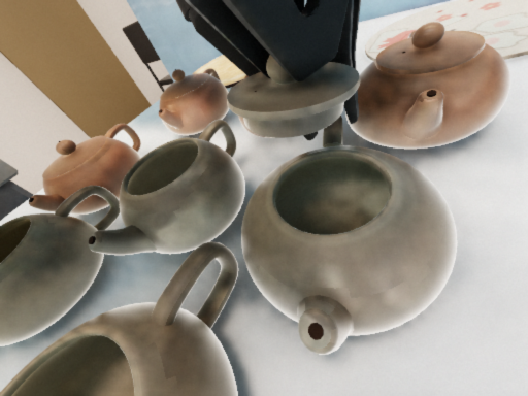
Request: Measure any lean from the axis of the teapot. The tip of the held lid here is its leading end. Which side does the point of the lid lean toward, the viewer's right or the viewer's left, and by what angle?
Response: The viewer's left, 7.1°
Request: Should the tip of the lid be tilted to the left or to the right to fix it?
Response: The tip should be tilted to the right.
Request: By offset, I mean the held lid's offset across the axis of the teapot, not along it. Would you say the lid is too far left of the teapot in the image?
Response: Yes
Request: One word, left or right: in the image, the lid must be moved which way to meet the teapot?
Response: right
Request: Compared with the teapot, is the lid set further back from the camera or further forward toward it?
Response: Further back
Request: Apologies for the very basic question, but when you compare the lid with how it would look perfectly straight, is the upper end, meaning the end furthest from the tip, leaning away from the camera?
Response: Yes
